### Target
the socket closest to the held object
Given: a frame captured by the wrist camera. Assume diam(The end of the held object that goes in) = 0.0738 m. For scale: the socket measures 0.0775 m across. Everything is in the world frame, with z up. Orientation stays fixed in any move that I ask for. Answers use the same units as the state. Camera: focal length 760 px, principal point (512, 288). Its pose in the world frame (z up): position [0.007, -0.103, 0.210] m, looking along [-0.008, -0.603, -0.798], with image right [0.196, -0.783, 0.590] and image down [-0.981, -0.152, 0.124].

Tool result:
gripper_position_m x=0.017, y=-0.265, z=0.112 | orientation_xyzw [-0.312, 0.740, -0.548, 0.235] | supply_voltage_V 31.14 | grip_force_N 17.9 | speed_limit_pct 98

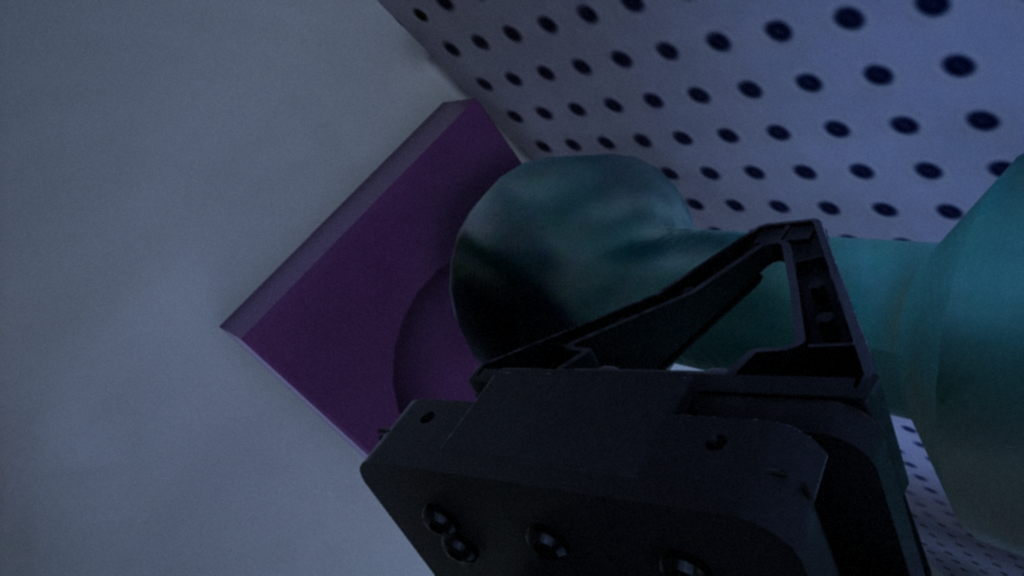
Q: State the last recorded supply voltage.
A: 31.14 V
